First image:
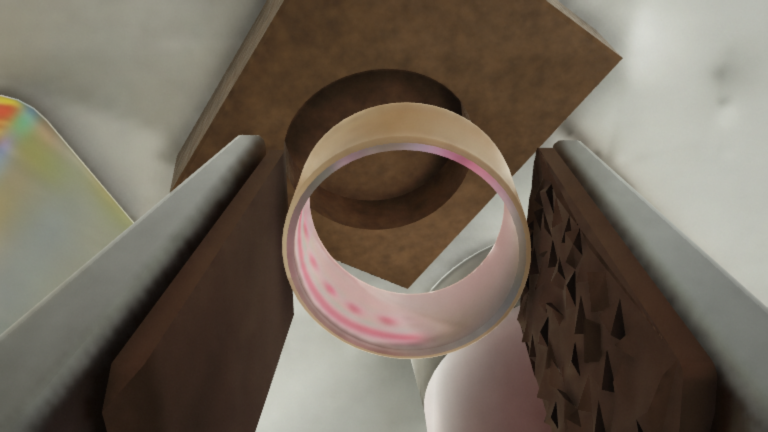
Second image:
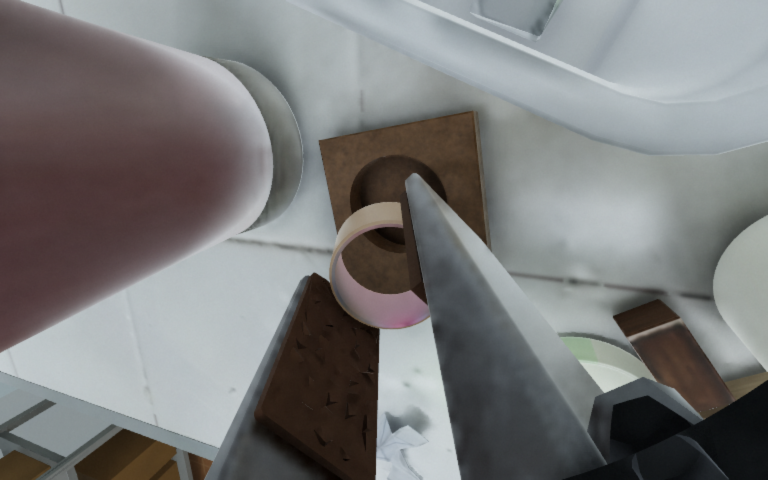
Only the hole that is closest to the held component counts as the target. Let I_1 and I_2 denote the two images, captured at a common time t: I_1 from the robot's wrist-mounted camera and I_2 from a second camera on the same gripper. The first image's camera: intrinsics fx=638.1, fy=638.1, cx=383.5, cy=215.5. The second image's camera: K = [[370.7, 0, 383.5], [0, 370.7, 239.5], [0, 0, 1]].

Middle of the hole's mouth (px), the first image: (379, 157)
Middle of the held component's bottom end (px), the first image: (405, 209)
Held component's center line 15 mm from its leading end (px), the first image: (403, 255)
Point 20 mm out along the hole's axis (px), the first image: (395, 224)
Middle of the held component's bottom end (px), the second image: (390, 251)
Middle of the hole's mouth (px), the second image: (396, 204)
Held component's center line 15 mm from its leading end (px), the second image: (389, 274)
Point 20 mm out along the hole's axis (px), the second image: (376, 216)
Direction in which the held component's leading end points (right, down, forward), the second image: [0.02, -0.37, 0.93]
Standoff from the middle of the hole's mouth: 3.0 cm
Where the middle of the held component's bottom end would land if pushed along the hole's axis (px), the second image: (416, 226)
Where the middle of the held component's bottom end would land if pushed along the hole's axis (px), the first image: (378, 108)

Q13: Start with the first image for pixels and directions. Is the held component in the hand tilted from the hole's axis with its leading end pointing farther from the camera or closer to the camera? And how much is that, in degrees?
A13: Farther, 18°

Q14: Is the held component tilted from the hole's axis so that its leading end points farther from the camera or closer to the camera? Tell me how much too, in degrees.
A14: Farther, 18°

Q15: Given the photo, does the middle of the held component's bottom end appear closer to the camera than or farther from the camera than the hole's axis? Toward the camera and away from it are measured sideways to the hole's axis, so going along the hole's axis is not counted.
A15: Closer

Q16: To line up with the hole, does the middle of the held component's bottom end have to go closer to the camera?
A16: No

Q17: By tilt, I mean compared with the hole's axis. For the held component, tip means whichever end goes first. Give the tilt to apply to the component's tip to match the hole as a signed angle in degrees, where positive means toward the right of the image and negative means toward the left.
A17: -7°

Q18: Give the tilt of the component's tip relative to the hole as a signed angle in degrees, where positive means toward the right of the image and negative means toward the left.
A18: +7°
